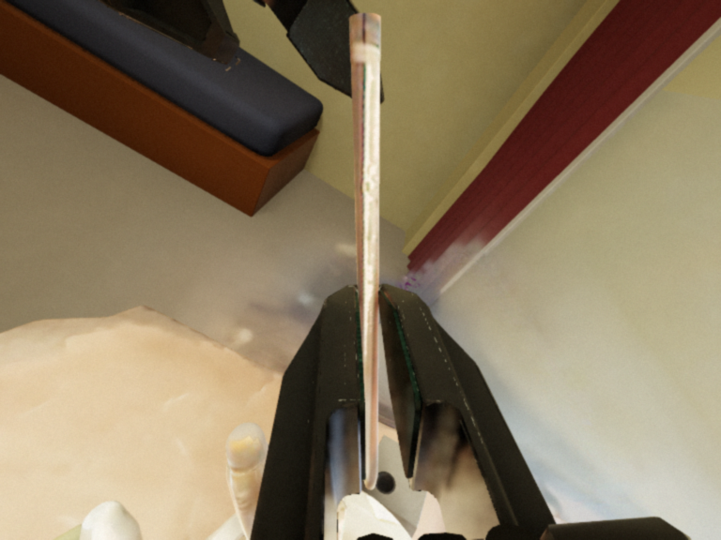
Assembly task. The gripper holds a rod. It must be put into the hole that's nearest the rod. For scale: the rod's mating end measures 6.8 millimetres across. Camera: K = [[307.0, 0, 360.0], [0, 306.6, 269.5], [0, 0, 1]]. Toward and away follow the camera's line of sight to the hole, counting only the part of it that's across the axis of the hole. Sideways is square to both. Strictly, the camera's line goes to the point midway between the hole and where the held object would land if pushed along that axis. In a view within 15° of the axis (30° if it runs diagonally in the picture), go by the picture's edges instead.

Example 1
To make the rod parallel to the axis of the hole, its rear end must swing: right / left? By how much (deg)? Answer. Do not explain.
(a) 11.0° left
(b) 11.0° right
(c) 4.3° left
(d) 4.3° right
b
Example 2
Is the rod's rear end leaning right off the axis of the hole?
no
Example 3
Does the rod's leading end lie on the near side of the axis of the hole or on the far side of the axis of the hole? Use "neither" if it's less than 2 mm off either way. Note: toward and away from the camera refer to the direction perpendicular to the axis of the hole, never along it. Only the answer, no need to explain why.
near side
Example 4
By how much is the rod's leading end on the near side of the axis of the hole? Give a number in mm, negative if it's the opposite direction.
+5.6
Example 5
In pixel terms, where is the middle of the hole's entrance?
(385, 482)
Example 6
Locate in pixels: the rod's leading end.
(370, 484)
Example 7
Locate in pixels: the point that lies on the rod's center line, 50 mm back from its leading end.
(369, 406)
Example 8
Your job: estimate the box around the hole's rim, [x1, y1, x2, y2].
[376, 473, 394, 492]
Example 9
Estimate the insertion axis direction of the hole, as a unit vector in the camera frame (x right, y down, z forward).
[-0.18, 0.89, 0.43]
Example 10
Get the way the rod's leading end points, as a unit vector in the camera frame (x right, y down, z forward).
[0.02, 0.91, 0.42]
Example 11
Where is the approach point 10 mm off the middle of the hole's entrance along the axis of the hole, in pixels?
(389, 469)
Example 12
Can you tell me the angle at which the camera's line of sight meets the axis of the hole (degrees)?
32.5°
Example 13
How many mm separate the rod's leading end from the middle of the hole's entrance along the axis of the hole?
2.4 mm
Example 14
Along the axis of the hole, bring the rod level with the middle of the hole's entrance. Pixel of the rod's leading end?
(369, 487)
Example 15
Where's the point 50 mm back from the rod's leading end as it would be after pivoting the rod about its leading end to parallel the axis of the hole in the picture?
(395, 409)
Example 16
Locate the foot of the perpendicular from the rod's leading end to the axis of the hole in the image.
(386, 479)
